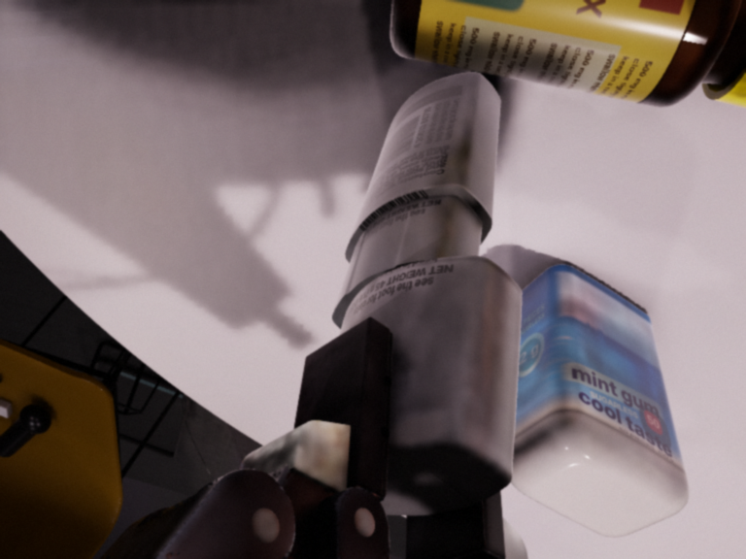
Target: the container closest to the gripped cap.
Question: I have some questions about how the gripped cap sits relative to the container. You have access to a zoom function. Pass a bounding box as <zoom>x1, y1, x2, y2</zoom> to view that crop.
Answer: <zoom>260, 120, 650, 510</zoom>
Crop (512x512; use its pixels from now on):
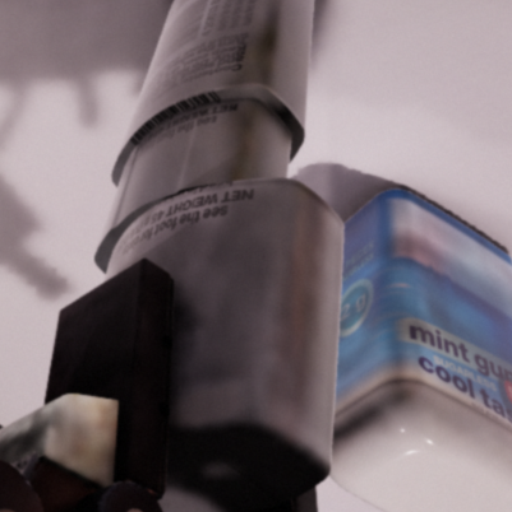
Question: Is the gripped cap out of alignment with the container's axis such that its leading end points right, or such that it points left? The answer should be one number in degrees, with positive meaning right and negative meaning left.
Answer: -1
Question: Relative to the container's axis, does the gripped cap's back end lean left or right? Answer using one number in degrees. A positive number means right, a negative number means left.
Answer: 1
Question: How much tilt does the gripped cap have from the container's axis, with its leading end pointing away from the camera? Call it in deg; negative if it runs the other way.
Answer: -7
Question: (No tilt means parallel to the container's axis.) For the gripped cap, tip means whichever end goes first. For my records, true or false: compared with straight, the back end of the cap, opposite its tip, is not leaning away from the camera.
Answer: False
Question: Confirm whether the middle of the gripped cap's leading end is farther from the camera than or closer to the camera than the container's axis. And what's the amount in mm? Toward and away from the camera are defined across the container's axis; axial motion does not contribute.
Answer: closer, 8.2 mm
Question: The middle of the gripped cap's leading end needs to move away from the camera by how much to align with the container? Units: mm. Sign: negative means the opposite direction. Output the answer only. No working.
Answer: 8.2
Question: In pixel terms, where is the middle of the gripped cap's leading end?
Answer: (220, 244)
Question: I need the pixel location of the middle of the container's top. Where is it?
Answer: (183, 246)
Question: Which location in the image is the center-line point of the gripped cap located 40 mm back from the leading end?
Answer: (189, 443)
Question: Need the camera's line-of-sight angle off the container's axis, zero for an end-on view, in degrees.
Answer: 47 degrees
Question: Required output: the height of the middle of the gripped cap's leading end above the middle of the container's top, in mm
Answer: 5.4 mm
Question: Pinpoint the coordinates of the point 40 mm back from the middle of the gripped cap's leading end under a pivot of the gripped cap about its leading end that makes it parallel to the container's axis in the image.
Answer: (188, 429)
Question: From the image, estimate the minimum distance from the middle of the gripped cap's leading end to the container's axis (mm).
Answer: 10.8 mm
